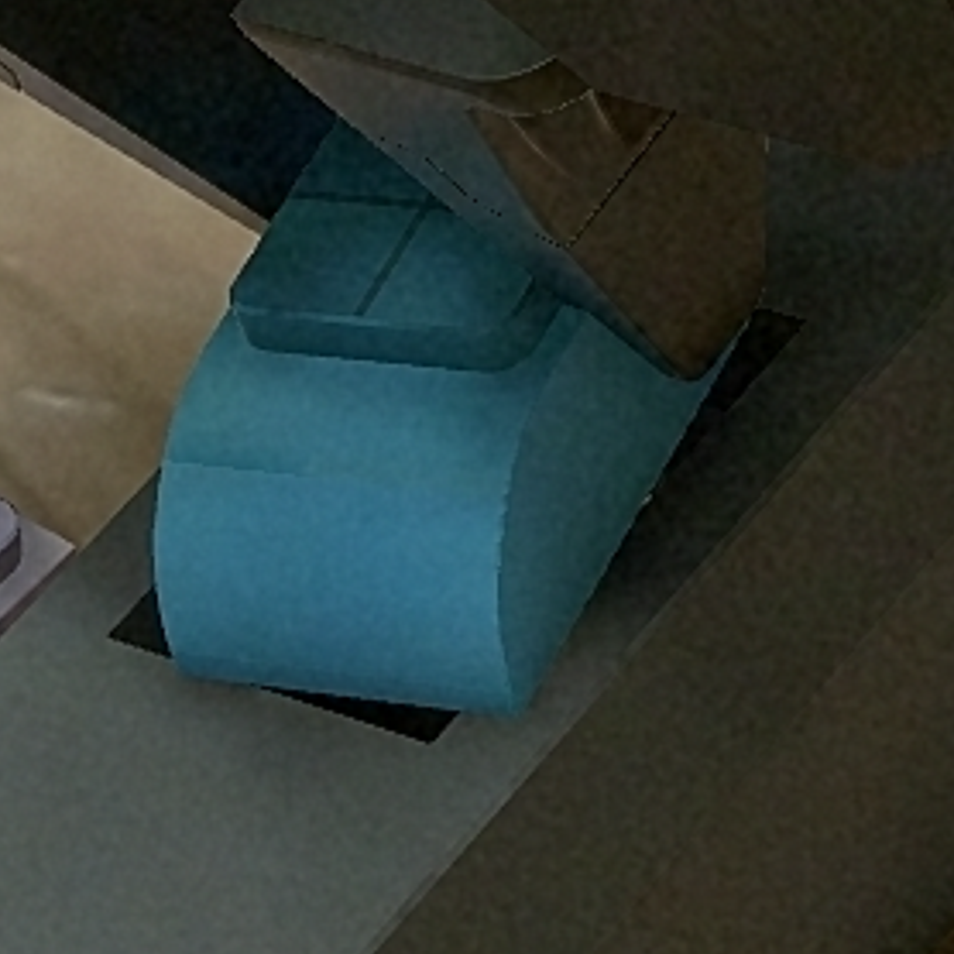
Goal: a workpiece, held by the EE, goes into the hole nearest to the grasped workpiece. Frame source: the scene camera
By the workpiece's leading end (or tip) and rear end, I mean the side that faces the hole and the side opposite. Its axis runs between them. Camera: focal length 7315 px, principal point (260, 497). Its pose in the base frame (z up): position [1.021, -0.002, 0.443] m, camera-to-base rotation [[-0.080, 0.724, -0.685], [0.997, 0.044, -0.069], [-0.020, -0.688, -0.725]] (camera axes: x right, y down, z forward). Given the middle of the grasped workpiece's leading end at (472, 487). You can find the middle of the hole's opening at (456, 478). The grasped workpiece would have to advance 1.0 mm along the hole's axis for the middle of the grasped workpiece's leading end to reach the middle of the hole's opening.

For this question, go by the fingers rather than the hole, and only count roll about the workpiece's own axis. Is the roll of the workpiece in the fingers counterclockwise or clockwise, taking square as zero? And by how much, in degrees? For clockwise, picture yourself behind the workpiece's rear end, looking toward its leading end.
Counterclockwise, 12°
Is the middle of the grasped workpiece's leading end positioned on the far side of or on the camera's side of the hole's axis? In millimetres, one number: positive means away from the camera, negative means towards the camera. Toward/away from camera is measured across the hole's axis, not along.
-3.2
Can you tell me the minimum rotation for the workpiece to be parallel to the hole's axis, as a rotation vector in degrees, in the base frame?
[1, -1, 0]
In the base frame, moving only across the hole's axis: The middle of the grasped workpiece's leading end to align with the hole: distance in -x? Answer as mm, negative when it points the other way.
2.7
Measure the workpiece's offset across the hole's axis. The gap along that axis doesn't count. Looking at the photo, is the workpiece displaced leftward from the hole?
No
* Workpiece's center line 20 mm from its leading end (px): (398, 307)
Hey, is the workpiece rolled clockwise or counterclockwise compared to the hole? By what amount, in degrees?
Counterclockwise, 12°
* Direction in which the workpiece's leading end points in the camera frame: [0.31, 0.71, 0.63]
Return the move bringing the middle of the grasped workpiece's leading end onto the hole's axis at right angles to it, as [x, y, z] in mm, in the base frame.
[-2.7, -1.8, -0.8]
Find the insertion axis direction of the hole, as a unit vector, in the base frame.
[0.08, 0.31, -0.95]
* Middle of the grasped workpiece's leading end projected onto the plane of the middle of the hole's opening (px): (476, 496)
